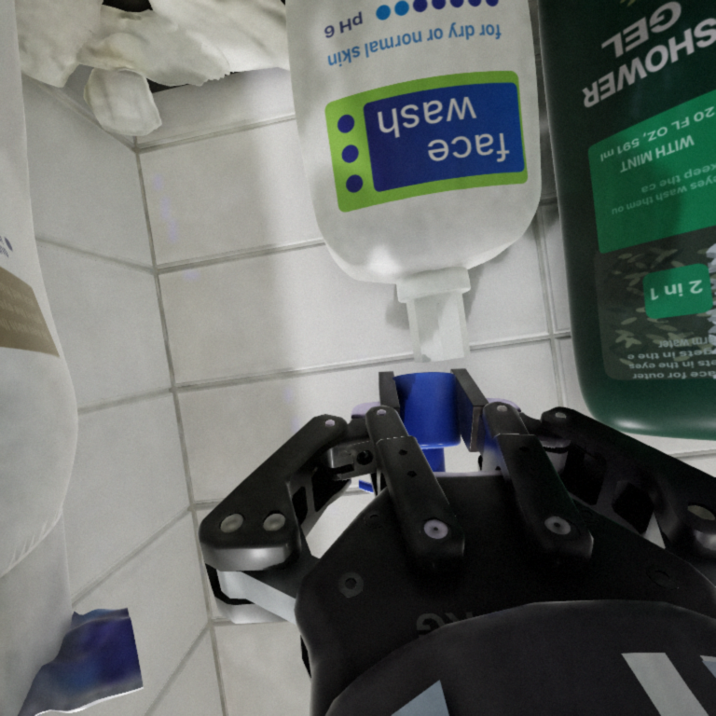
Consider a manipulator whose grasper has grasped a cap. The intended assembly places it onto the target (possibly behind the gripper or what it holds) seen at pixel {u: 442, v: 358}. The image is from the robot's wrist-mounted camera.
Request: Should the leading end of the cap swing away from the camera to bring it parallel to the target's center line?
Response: No
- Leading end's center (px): [422, 377]
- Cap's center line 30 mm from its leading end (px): [427, 443]
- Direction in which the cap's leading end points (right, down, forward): [-0.03, -0.98, 0.21]
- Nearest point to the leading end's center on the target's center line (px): [444, 374]
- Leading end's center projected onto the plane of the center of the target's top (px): [420, 361]
